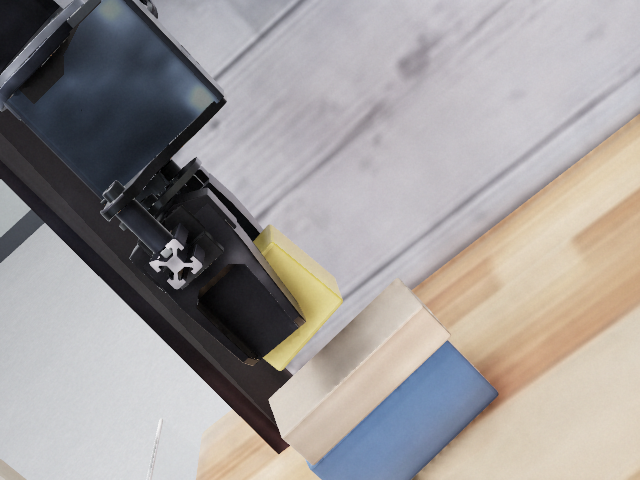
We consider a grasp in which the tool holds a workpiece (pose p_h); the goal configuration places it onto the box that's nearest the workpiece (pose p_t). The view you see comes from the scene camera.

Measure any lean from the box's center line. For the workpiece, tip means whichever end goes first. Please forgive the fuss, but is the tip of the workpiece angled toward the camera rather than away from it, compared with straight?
Yes
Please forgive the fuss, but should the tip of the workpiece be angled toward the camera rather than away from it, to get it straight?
No
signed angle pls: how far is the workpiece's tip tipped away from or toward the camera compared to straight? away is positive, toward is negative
-8°
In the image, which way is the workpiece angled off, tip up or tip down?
Tip up
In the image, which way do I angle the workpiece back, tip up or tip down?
Tip down
